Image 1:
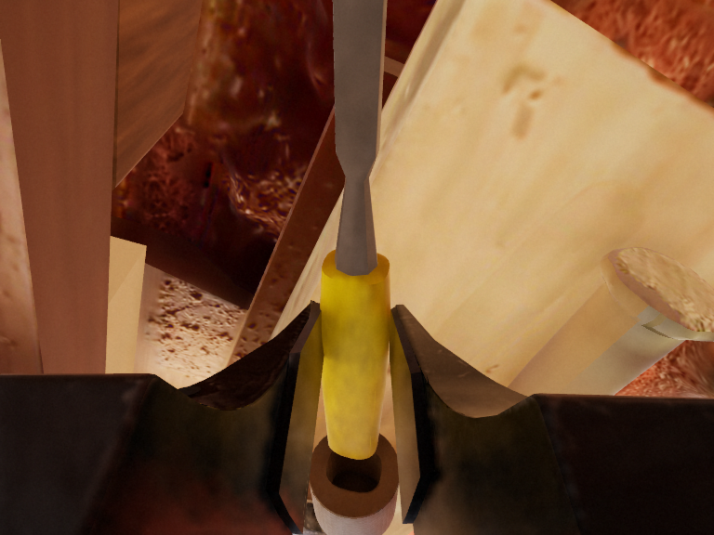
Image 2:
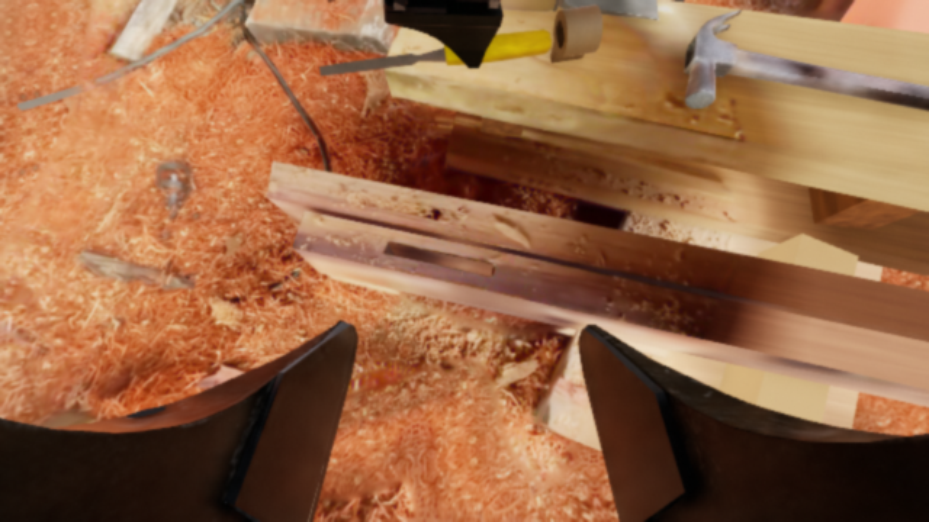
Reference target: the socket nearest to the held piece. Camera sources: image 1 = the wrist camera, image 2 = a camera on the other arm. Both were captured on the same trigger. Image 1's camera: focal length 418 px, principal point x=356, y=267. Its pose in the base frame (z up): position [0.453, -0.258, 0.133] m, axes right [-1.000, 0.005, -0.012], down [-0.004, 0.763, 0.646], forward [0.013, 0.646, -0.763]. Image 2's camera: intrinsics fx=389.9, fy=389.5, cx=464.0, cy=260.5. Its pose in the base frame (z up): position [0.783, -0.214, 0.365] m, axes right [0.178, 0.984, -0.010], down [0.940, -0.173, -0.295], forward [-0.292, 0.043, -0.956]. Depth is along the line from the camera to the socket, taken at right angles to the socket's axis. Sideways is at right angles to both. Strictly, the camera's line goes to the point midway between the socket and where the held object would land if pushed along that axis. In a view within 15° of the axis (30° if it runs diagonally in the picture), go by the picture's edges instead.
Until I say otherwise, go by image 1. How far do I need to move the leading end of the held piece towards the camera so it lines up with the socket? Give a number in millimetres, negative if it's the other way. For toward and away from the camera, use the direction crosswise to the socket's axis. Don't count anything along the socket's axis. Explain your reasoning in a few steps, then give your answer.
Image 1: leading end at x=353, y=444, socket at x=354, y=467
Image 2: leading end at x=549, y=41, socket at x=560, y=34
Let g be the gap along the axis, d the offset away from image 1's camera, and s the offset to the right in image 1
s ≈ -0.2 mm
In image 1 it looks 9.8 mm out along the axis: 0.41 g + 0.91 d = 9.8
In image 2 it looks 10.7 mm out along the axis: 0.95 g + 0.22 d + 0.24 s = 10.7
Solving: g = 9.8 mm, d = 6.3 mm
So: +6.3
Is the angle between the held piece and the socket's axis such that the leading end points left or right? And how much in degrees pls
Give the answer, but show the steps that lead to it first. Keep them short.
Leading end at x=353, y=444
50 mm back along its center line: x=354, y=383
If it were straight, that would be at x=351, y=383
The difference has a component of 2.3 px right
At about 2.53 px/mm, that's 2.3 / 2.53 = 0.9 mm
Its rear end leans asin(0.9 / 50) = 1° that way, so its leading end points left
So: Left, 1°
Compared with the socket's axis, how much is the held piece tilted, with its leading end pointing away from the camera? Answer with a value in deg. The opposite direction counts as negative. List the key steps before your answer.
If it were straight, the held piece would be seen about 27° from end-on
It's seen about 26° from end-on
Its rear end leans 27 - 26 = 1° towards the camera, so its leading end points away from the camera
So: +1
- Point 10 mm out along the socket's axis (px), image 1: x=353, y=457
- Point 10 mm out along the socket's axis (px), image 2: x=550, y=35
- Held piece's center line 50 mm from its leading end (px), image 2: x=503, y=47
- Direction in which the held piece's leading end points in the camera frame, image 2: [0.99, -0.15, 0.04]
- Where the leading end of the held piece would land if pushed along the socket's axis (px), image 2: x=558, y=39
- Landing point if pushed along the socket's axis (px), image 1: x=353, y=454
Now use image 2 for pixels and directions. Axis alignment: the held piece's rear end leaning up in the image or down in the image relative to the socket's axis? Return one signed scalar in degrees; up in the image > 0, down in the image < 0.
+1
